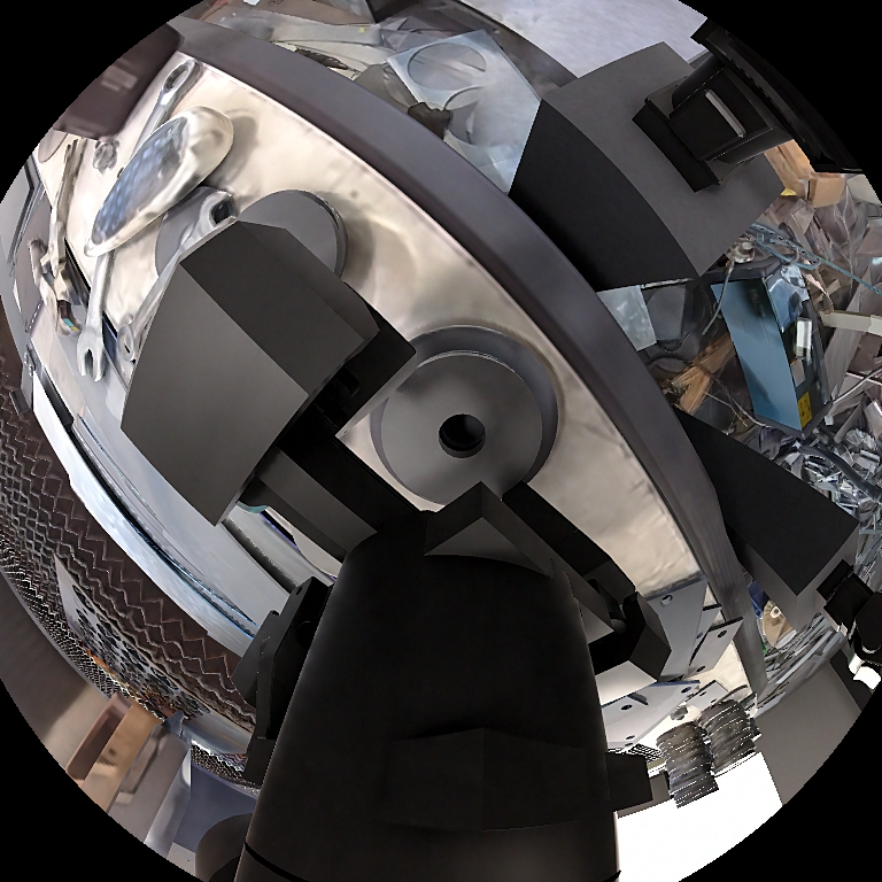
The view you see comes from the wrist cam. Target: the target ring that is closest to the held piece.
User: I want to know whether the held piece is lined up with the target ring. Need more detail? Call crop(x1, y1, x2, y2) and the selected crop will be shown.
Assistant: crop(330, 300, 590, 560)
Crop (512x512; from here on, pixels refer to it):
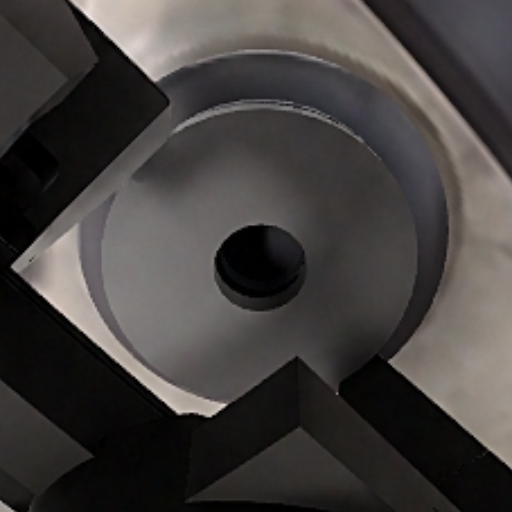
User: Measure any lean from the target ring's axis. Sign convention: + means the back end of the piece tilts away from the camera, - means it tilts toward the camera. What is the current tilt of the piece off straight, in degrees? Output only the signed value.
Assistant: +4
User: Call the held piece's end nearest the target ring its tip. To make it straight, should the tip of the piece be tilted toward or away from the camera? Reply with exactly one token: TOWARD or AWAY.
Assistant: AWAY
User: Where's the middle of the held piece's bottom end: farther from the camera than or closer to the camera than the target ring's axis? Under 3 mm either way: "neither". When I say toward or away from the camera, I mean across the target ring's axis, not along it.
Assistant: neither
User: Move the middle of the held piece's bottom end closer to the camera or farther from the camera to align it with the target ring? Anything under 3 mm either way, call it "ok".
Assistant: ok
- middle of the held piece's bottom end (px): [259, 256]
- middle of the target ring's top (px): [261, 250]
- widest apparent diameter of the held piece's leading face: 303 px
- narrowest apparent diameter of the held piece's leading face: 281 px
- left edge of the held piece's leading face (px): [106, 255]
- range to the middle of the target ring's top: 17.0 cm
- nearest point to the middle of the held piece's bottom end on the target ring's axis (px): [261, 258]
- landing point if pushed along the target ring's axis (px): [259, 248]
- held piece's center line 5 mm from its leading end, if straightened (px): [259, 263]
